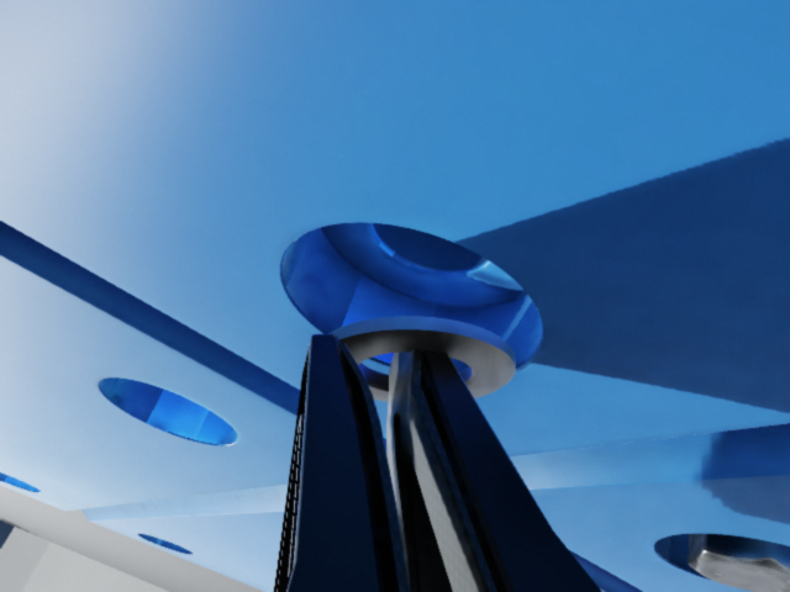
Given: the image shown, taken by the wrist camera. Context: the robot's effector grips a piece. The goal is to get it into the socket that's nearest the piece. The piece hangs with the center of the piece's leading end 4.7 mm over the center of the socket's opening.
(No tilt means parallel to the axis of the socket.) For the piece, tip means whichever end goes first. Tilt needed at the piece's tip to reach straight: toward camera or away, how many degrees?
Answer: Away, 3.5°
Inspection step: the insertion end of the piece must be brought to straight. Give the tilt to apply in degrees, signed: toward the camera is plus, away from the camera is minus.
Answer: -3.5°
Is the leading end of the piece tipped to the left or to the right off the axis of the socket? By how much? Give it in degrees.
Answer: 14.0° left
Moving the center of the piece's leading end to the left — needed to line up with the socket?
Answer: Yes
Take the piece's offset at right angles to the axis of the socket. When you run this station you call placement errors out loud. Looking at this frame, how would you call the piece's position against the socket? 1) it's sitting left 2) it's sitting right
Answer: 2
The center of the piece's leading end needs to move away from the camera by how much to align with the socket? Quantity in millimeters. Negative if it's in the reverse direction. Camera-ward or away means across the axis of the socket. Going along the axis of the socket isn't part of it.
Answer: -4.2
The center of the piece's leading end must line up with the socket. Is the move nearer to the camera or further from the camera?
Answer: Nearer
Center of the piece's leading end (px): x=415, y=357
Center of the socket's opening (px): x=406, y=312
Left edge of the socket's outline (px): x=279, y=272
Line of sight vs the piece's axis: 68.1°
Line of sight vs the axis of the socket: 60.0°
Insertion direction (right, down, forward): [0.28, -0.81, 0.52]
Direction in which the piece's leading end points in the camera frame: [0.04, -0.89, 0.46]
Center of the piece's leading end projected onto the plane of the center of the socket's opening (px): x=423, y=331
